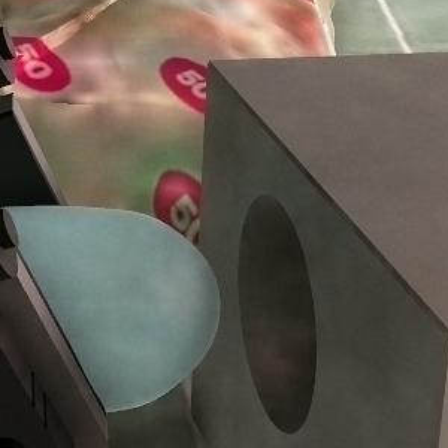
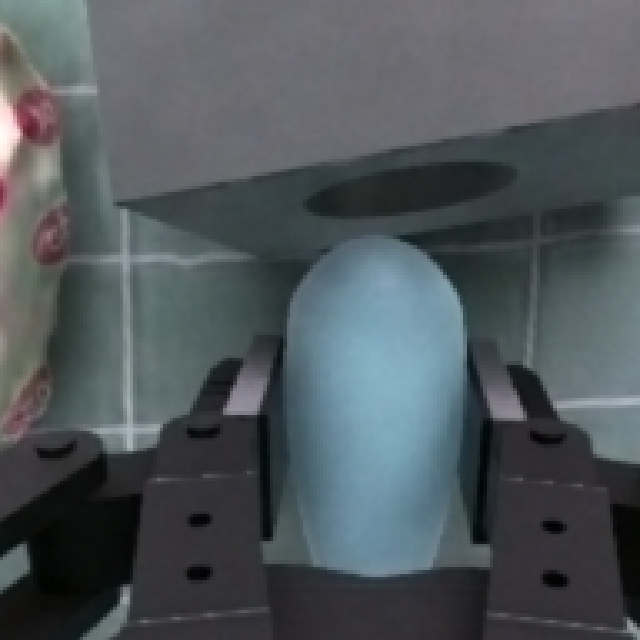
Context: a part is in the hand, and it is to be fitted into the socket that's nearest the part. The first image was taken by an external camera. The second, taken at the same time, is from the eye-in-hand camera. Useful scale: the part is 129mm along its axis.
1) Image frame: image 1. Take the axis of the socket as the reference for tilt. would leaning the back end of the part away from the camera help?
no
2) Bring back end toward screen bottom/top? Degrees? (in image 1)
Toward screen bottom, 5°
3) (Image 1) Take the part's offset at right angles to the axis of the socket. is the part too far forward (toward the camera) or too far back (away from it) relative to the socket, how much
too far back, 7.1 mm
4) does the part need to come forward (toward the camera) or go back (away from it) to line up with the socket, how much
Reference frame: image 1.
forward, 7.1 mm
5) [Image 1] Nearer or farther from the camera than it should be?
farther
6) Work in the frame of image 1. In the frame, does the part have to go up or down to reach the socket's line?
It has to go down in the frame.
